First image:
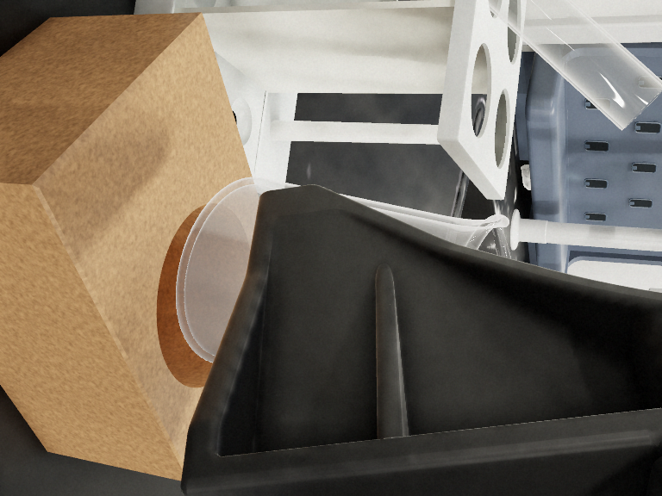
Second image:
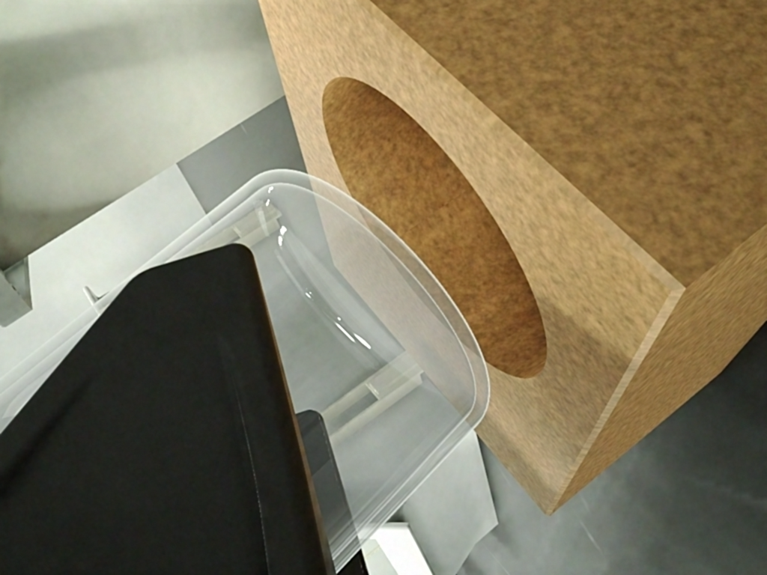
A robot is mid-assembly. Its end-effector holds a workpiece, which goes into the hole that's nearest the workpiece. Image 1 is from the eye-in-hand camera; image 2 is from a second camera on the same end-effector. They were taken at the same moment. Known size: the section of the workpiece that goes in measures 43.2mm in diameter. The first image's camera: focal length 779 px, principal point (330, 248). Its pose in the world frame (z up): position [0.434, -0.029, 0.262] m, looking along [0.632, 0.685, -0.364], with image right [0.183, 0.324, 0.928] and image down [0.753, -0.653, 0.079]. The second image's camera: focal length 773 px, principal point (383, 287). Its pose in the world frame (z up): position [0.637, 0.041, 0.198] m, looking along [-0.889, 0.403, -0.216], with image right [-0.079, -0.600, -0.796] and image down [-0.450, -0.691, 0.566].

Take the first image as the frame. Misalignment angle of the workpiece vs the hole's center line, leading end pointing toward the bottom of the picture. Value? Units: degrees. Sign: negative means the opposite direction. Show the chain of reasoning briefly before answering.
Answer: Leading end at (229, 267)
10 mm back along its center line: (265, 277)
If it were straight, that would be at (268, 271)
The difference has a component of 6.3 px toward the bottom of the picture
At about 4.46 px/mm, that's 6.3 / 4.46 = 1.4 mm
Its rear end leans asin(1.4 / 10) = 8° that way, so its leading end points toward the top of the picture
So: -8
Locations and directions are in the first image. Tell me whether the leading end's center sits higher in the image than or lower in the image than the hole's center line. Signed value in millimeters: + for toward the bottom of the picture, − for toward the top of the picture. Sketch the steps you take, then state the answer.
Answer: Leading end at (229, 267), hole at (209, 295)
Gap along the axis ≈ 7.1 mm
Pushed straight in, it lands at (202, 264)
Its miss has a component of 29.5 px toward the top of the picture
Scale that way ≈ 4.25 px/mm
Offset = 29.5 / 4.25 = 6.9 mm
So: -6.9
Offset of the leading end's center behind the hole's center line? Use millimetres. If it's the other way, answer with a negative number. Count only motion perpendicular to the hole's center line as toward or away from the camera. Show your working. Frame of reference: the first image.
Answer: The first image: leading end at (229, 267), hole at (209, 295)
The second image: leading end at (378, 289), hole at (425, 235)
Let g be the gap along the axis, d the offset away from the first image's camera, and s the offset downward in the first image
s ≈ -6.9 mm
In the first image it looks 3.6 mm out along the axis: 0.87 g + 0.5 d + 0.01 s = 3.6
In the second image it looks 2.3 mm across the axis (down is positive): -0.94 d + 0.35 s = 2.3
Solving: g = 7.1 mm, d = -5.0 mm
So: -5.0
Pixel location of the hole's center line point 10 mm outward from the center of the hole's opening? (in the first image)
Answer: (247, 299)
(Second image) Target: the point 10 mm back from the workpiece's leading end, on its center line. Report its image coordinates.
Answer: (324, 339)
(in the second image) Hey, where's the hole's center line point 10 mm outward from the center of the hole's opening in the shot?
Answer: (361, 280)
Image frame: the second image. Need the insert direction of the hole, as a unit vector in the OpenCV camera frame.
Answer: [0.80, -0.57, 0.22]
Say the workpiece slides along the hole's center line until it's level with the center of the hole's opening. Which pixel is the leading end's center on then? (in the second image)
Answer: (420, 259)
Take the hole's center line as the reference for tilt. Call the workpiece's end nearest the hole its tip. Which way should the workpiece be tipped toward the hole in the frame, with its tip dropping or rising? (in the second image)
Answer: dropping
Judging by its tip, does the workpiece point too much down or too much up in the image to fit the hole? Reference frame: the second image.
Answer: up
